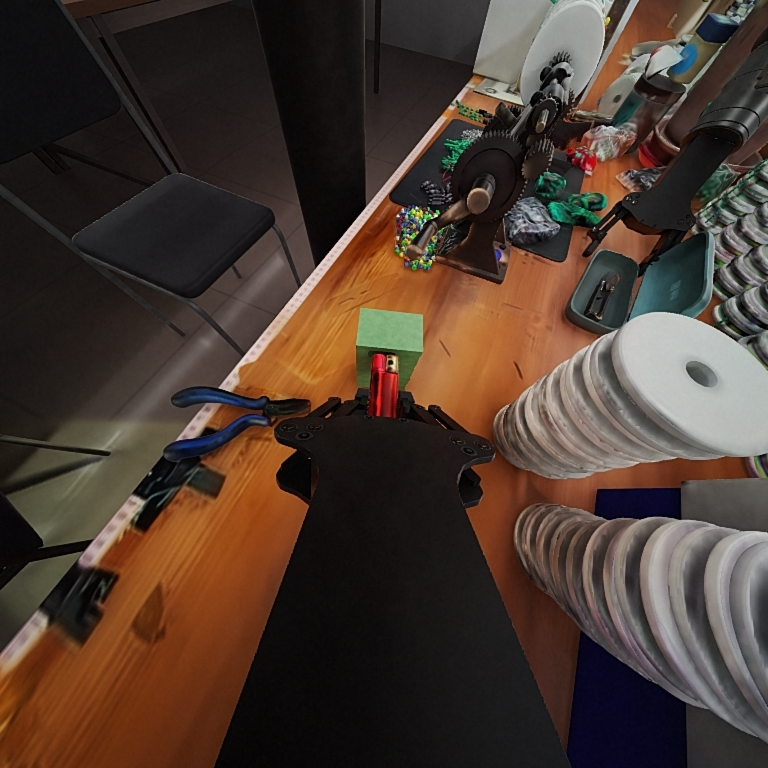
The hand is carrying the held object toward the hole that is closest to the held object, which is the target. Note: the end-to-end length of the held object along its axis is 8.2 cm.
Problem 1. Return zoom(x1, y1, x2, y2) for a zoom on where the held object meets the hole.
zoom(330, 310, 450, 430)
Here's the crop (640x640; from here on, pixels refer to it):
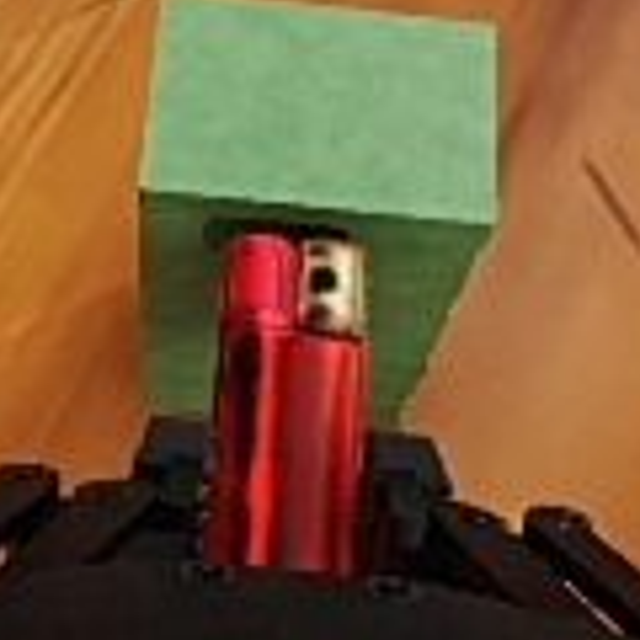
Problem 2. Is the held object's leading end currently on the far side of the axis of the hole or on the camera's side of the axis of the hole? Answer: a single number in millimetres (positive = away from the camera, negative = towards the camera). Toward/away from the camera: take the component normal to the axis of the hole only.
-1.8
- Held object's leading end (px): (297, 248)
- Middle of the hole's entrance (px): (275, 240)
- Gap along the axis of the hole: 2.2 mm
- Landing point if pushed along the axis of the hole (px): (298, 235)
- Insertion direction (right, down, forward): [0.05, -0.91, 0.40]
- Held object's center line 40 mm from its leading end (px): (279, 504)
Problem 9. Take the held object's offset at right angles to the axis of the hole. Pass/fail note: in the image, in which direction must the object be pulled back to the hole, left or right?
Left
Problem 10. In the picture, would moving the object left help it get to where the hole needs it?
Yes
